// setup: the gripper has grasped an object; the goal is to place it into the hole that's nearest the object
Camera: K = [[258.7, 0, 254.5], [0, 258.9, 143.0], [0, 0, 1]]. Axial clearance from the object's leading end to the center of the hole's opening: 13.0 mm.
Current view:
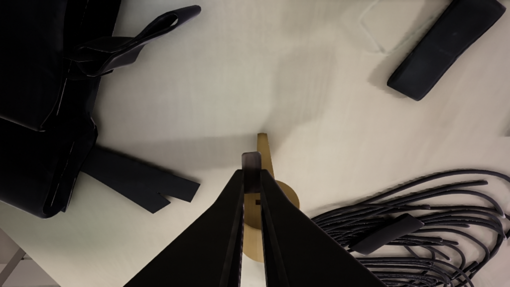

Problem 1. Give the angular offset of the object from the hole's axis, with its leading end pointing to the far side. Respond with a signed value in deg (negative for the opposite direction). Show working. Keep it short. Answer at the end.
If it were straight, the object would be seen about 42° from end-on
It's seen about 58° from end-on
Its rear end leans 58 - 42 = 16° to the far side, so its leading end points to the near side
=> -16
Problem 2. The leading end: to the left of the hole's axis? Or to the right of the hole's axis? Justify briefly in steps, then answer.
Leading end at (252, 192), hole at (266, 202)
Gap along the axis ≈ 13.0 mm
Pushed straight in, it lands at (252, 210)
Its miss has a component of 14.0 px left
Scale that way ≈ 2.0 px/mm
Offset = 14.0 / 2.0 = 7.0 mm
=> left
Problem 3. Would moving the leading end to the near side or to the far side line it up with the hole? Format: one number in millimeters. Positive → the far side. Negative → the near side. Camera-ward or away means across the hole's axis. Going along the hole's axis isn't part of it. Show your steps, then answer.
Leading end at (252, 192), hole at (266, 202)
Gap along the axis ≈ 13.0 mm
Pushed straight in, it lands at (252, 210)
Its miss has a component of 8.4 px to the near side
Scale that way ≈ 1.6 px/mm
Offset = 8.4 / 1.6 = 5.2 mm
=> 5.2
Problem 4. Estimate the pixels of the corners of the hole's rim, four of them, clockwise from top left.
(255, 199), (277, 199), (278, 204), (255, 204)
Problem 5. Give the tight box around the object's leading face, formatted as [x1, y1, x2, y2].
[242, 191, 262, 193]
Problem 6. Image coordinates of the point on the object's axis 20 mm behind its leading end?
(250, 152)
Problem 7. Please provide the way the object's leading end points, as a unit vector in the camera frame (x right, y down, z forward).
[0.03, 0.93, 0.36]
